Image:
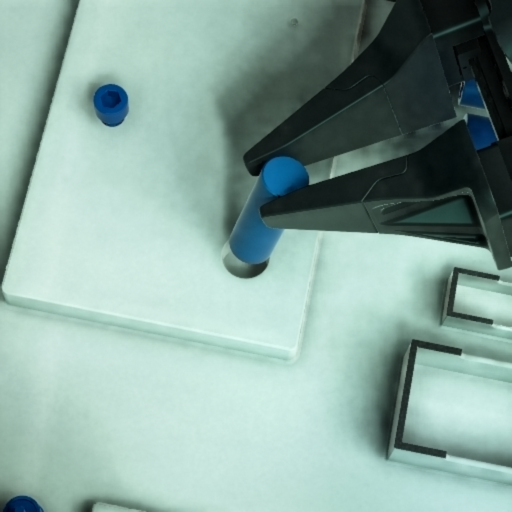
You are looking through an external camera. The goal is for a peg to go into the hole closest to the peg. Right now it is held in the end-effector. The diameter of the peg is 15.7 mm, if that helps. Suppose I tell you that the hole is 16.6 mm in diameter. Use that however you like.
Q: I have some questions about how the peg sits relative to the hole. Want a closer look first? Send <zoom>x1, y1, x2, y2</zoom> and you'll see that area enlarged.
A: <zoom>180, 180, 330, 330</zoom>
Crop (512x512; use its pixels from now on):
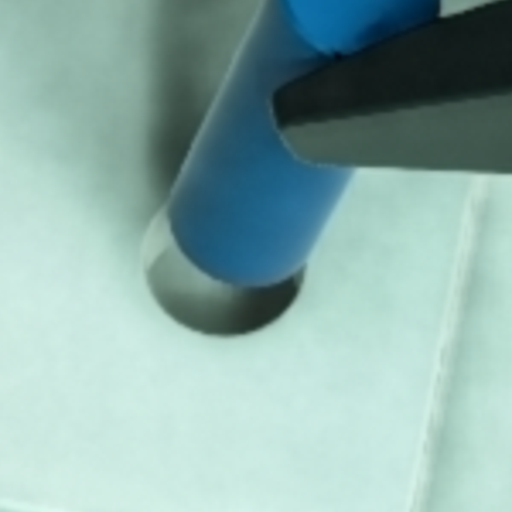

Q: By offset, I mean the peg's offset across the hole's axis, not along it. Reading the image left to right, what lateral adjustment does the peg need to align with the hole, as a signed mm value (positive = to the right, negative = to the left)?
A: -1.4 mm

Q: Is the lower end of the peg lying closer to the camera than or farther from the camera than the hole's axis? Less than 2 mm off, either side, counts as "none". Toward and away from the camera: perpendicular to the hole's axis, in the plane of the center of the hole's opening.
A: none

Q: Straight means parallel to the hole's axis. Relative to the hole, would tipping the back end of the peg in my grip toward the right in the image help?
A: No

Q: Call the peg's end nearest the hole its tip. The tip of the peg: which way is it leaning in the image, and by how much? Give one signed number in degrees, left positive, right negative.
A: 10°

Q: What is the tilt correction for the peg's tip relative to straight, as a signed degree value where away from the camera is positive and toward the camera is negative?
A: +7°

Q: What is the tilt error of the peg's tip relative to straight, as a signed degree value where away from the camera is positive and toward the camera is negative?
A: -7°
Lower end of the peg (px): (242, 220)
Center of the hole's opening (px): (224, 258)
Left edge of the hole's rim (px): (143, 250)
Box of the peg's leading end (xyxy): [167, 151, 316, 289]
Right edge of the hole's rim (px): (305, 267)
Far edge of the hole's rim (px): (232, 183)
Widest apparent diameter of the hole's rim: 161 px
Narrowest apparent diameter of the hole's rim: 150 px
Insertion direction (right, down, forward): [-0.04, 0.34, 0.94]
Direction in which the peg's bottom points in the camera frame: [-0.23, 0.43, 0.87]
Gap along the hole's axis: 10.4 mm
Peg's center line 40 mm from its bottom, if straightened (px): (258, 71)
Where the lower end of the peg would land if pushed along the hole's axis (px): (238, 255)
